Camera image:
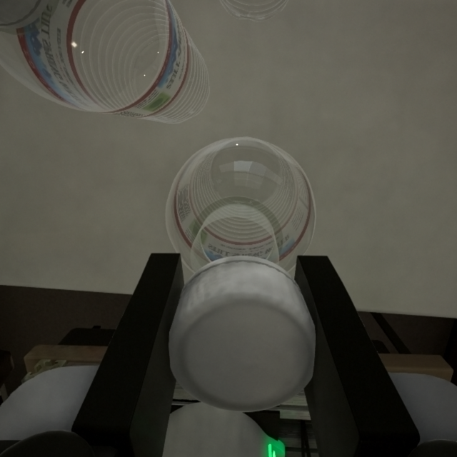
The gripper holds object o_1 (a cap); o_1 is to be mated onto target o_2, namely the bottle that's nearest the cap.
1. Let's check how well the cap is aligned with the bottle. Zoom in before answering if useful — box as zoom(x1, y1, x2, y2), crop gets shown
zoom(160, 120, 430, 390)
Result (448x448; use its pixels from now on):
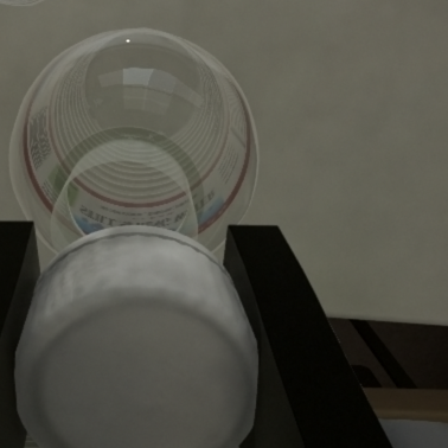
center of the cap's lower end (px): [133, 317]
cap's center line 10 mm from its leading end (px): [135, 367]
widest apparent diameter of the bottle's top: 154 px
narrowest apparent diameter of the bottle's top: 143 px
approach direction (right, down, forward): [0.07, -0.31, 0.95]
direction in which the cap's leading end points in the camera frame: [0.02, -0.31, 0.95]
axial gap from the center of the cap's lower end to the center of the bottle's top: 29.0 mm
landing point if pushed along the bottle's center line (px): [138, 231]
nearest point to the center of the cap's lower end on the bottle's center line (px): [117, 279]

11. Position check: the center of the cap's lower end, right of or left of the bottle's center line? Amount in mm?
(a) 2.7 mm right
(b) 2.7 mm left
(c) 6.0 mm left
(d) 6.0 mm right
a

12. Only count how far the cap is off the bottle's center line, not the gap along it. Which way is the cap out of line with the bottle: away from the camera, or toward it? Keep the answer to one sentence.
It is out of line away from the camera.

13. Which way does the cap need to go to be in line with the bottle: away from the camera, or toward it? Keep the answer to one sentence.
It needs to go toward the camera.

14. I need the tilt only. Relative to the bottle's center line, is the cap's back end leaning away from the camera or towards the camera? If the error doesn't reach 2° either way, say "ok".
ok

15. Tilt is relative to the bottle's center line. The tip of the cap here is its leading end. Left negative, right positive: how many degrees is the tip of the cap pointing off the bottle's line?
-3°

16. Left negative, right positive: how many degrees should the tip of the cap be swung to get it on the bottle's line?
3°
